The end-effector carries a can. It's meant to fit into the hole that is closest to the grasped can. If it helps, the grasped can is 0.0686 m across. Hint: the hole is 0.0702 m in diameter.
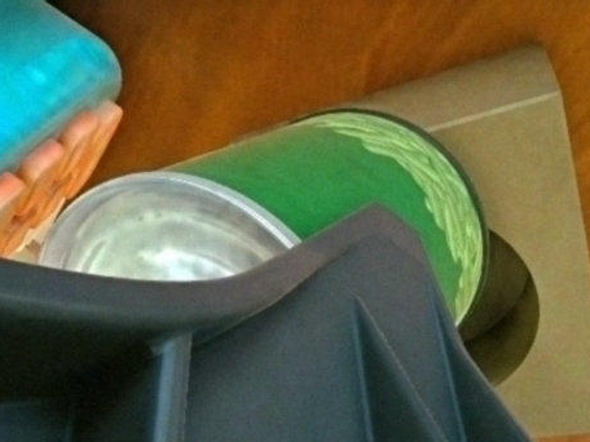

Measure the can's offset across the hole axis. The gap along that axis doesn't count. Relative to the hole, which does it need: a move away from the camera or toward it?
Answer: away
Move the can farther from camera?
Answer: Yes
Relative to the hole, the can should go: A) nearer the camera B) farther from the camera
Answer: B
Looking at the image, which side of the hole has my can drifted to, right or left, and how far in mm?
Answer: Left, 18.2 mm
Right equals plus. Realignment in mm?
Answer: 18.2 mm
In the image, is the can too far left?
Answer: Yes
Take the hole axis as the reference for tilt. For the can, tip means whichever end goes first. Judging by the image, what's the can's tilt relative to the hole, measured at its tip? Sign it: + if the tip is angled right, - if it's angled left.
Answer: 16°
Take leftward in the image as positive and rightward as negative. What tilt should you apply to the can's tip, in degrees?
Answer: 16°
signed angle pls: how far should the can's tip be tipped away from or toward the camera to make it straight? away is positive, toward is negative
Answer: -8°
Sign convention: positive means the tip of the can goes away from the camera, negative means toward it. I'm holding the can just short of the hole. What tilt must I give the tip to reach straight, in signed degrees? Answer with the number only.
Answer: -8
